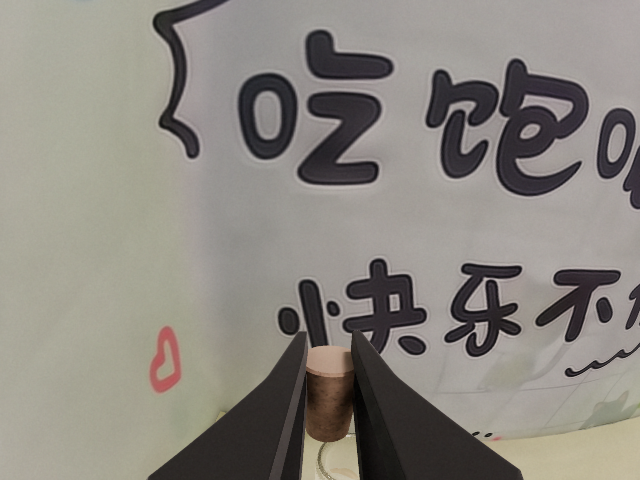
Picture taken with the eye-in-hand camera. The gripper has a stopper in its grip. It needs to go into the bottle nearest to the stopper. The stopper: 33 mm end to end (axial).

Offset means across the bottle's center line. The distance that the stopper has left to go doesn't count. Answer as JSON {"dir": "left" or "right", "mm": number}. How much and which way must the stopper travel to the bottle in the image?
{"dir": "right", "mm": 11.4}
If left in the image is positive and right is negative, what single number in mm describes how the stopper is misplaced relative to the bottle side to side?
+11.4 mm
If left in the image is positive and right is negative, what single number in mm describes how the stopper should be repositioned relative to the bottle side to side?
-11.4 mm
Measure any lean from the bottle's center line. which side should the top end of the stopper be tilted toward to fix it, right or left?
right
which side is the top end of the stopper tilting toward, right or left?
left
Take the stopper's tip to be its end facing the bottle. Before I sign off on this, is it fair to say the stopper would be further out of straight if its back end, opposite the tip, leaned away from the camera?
Yes
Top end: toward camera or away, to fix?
toward
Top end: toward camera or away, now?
away
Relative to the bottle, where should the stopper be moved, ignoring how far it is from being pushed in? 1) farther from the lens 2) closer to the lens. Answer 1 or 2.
2
